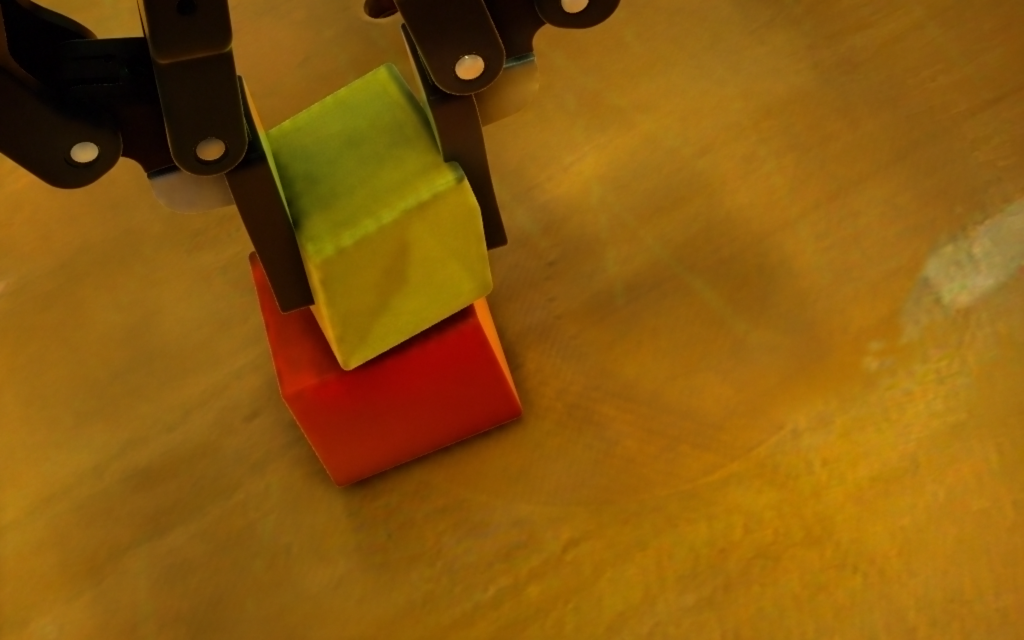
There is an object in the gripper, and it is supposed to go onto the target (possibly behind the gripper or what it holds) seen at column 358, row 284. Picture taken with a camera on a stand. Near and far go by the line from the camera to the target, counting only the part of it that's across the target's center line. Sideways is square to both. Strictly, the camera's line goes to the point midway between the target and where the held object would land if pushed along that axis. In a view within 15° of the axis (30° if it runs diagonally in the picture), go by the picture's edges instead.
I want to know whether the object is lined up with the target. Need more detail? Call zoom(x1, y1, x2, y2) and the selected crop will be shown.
zoom(110, 80, 660, 630)
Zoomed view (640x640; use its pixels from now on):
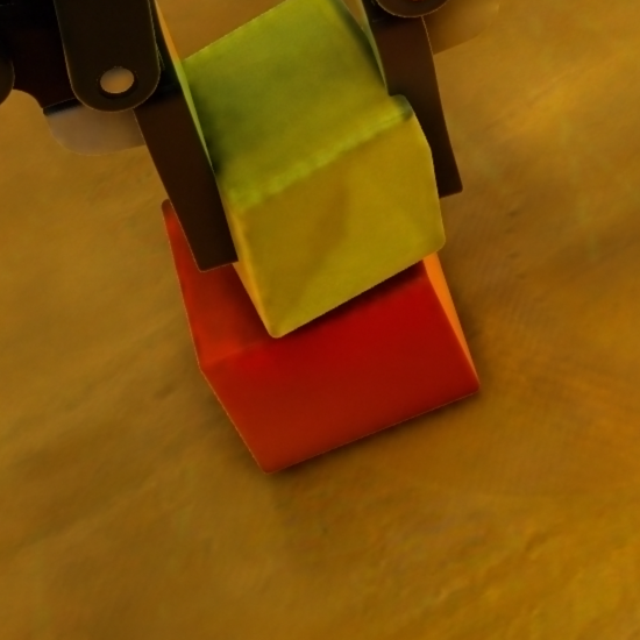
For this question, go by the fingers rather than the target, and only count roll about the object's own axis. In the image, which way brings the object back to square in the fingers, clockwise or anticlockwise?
clockwise
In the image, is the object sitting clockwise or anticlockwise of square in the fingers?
anticlockwise
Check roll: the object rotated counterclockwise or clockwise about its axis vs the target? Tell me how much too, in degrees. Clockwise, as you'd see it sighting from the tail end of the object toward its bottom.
Counterclockwise, 9°
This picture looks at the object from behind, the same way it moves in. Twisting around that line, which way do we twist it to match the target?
Clockwise.
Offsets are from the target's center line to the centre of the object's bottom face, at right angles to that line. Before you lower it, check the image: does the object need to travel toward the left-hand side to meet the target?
Yes
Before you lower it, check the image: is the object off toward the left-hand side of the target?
No
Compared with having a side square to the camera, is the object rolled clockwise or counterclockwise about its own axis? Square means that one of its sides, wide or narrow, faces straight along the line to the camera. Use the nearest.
Counterclockwise
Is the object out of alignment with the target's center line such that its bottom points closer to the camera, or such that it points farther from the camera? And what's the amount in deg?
Closer, 1°
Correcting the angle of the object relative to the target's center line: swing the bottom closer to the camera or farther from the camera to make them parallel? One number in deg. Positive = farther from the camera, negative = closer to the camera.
1
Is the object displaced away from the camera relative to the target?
No
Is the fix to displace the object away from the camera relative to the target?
Yes
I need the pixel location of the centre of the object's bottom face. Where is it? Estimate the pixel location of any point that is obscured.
(322, 225)
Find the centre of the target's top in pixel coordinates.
(289, 237)
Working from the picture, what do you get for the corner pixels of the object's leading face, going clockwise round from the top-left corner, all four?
(199, 203), (367, 114), (452, 250), (274, 344)
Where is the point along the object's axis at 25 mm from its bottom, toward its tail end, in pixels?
(268, 114)
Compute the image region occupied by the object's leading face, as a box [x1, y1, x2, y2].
[199, 114, 452, 344]
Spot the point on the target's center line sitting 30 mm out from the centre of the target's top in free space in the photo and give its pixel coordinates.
(223, 107)
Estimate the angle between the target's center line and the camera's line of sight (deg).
44°
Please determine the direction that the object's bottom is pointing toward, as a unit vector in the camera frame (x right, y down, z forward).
[0.27, 0.63, 0.73]
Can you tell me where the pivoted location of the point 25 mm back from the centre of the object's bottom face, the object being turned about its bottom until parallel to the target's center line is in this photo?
(269, 116)
